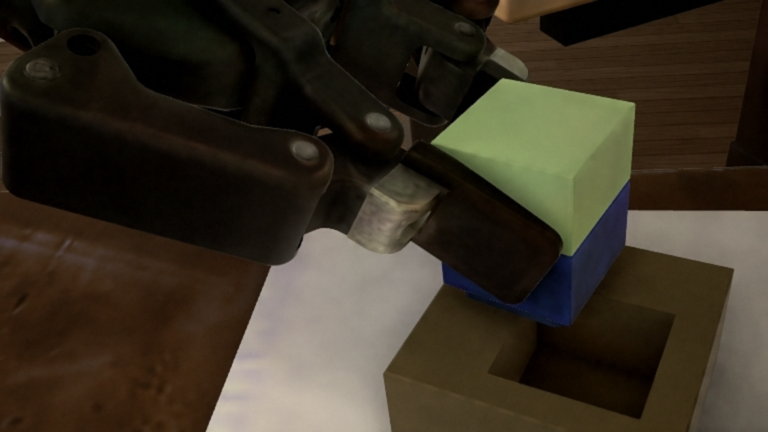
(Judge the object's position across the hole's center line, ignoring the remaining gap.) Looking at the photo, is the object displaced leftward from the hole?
Yes

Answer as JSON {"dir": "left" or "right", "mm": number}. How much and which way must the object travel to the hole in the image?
{"dir": "right", "mm": 11.3}

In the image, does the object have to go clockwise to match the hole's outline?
No.

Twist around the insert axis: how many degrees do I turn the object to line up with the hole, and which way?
6.6°, counterclockwise

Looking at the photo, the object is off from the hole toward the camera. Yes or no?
No

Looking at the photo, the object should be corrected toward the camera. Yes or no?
Yes

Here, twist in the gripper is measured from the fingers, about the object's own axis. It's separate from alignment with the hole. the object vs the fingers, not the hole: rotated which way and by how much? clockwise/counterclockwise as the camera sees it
clockwise, 6.8°

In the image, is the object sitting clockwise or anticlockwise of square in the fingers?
clockwise

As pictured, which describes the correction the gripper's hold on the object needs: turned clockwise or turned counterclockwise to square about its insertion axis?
It needs to be turned counterclockwise.
